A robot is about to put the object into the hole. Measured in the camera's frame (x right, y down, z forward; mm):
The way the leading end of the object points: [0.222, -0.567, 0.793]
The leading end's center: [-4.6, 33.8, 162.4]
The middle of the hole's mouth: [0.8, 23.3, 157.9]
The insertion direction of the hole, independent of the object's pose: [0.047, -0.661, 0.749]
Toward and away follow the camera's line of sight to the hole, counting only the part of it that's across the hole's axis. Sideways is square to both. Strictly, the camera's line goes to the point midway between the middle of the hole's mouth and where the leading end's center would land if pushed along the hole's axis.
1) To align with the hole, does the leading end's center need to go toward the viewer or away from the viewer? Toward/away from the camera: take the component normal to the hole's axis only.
toward

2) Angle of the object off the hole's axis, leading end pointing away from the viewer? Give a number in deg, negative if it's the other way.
+5

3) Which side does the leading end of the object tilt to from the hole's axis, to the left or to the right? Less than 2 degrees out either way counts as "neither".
right

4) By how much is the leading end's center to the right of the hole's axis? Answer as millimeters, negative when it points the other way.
-5
